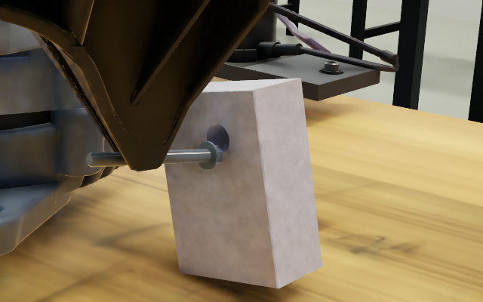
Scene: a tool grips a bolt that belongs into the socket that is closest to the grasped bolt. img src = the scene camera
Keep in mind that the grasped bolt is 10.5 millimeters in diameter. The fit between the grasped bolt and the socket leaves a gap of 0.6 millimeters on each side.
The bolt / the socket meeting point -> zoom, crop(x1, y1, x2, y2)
crop(140, 100, 260, 220)
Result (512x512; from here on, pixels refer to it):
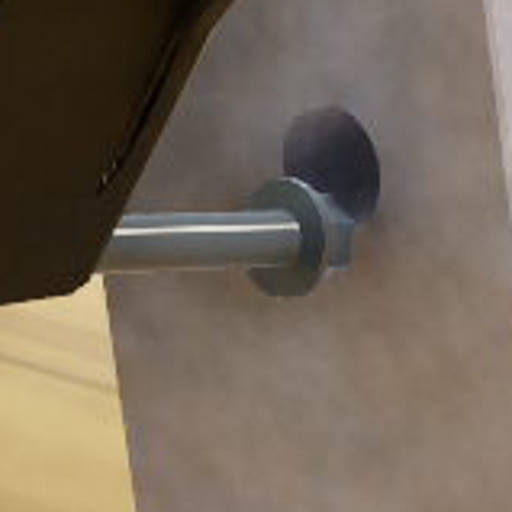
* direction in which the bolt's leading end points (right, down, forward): [0.67, -0.02, 0.74]
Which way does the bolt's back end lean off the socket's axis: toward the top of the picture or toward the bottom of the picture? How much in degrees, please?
up, 11 degrees
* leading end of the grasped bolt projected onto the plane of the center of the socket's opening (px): (351, 229)
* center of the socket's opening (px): (330, 168)
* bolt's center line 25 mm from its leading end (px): (120, 244)
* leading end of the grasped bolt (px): (329, 236)
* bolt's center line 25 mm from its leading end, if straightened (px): (125, 300)
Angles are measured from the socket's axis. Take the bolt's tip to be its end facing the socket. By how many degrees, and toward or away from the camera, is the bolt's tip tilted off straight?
2 degrees, away from the camera.
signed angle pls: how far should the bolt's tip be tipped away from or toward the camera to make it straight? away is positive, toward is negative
-2°
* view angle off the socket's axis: 45 degrees
